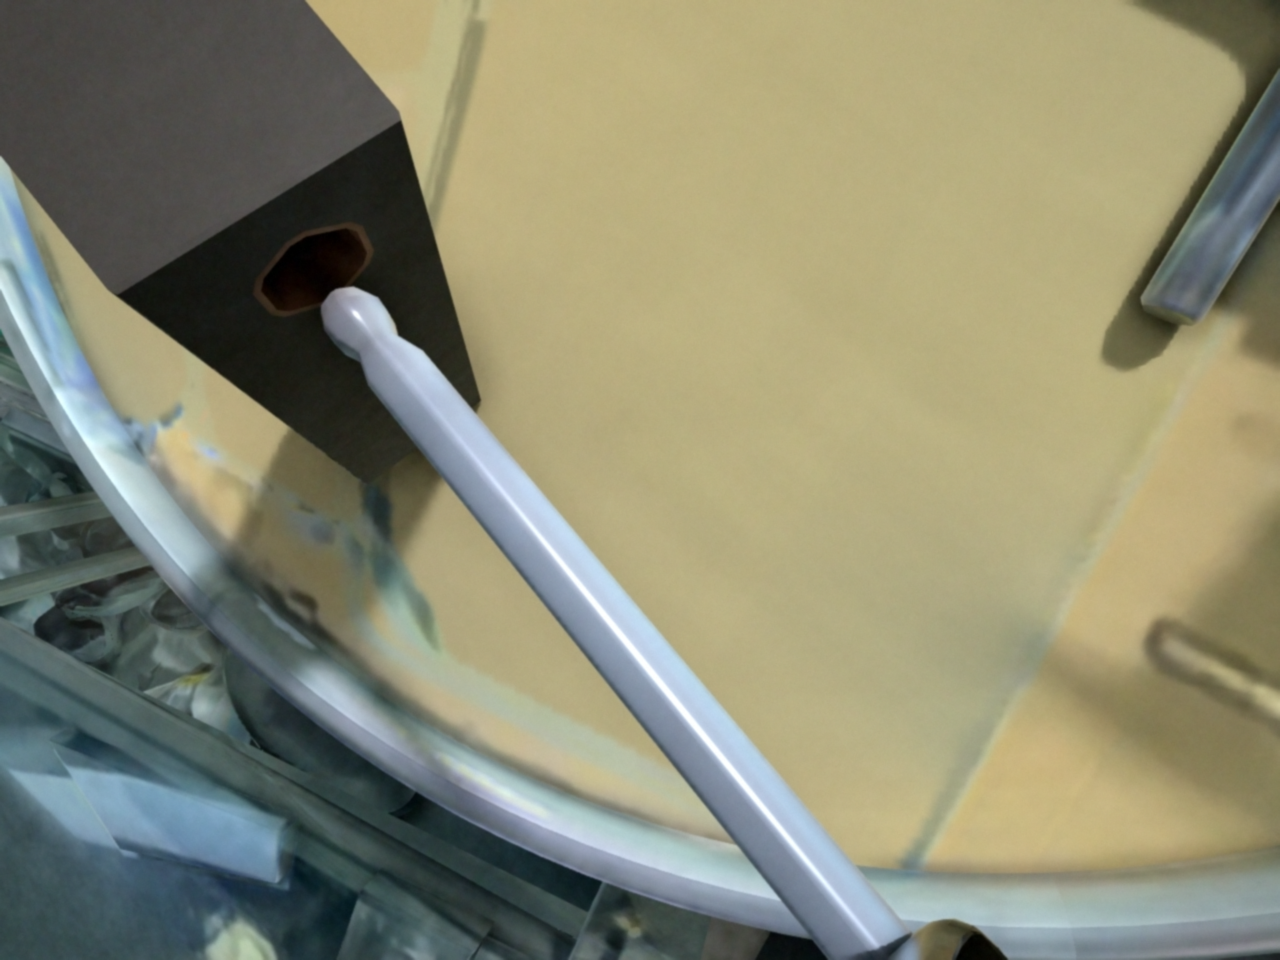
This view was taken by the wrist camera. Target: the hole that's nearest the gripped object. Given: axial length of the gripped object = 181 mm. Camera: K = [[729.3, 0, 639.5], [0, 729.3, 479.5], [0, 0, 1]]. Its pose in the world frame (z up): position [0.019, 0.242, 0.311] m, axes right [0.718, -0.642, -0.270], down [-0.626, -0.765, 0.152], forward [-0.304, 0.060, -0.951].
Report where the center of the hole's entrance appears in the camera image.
[316, 271]

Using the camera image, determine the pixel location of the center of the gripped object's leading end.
[342, 304]

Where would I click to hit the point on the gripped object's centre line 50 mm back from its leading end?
[649, 675]

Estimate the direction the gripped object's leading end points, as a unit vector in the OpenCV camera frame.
[-0.65, -0.72, 0.24]

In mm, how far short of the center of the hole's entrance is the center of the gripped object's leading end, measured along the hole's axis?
2.5 mm

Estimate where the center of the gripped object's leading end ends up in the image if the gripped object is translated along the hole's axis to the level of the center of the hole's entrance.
[328, 286]

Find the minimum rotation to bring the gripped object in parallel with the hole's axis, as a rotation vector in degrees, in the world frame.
[10, 0, -5]

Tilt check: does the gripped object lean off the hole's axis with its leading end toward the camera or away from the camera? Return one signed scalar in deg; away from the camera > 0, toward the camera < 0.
11

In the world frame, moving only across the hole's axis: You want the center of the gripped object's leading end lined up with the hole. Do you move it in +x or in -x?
+x

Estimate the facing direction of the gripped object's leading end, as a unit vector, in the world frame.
[-0.09, 0.98, -0.17]

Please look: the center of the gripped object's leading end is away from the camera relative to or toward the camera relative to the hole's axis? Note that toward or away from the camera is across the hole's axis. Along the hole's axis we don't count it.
away

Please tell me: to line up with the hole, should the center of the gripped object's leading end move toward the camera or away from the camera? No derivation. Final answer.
toward

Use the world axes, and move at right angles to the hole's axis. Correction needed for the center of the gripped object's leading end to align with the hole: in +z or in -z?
+z
